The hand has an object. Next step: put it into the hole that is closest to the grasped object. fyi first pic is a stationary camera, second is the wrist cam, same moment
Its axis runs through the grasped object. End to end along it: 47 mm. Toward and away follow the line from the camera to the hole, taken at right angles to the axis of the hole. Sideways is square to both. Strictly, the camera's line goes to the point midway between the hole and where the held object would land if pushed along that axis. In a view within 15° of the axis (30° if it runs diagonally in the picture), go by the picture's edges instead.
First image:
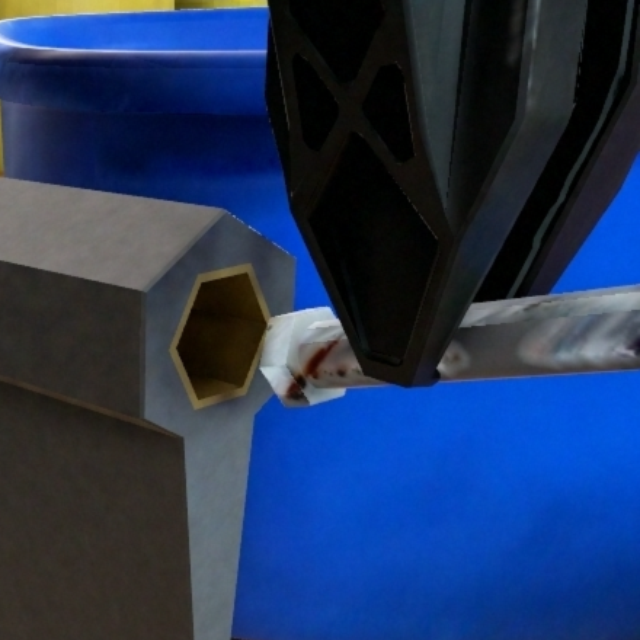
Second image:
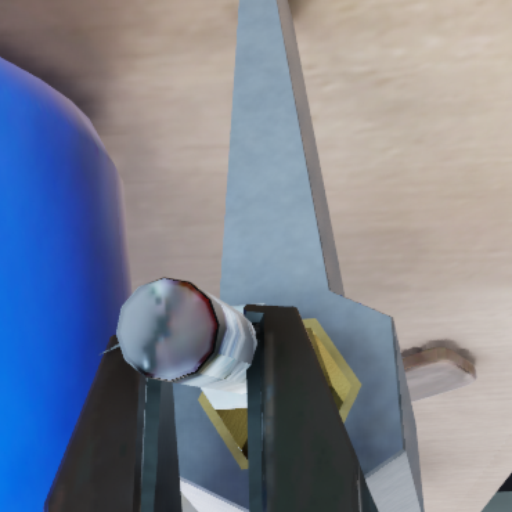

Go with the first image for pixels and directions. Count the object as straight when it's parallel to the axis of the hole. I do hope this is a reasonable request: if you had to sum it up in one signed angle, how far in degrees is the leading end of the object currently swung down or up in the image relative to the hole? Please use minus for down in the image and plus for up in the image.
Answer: -14°

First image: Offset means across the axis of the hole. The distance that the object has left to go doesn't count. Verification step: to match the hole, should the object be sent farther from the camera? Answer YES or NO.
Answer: NO

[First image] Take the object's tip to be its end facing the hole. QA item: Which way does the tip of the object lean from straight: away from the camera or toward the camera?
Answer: The tip leans 7° away from the camera.

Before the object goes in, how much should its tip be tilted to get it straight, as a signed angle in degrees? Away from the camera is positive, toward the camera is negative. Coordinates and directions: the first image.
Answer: -7°

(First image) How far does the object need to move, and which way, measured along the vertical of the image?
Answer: 0.6 mm toward the top

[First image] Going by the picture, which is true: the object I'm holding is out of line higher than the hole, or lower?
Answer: lower

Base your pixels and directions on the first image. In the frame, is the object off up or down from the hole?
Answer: down
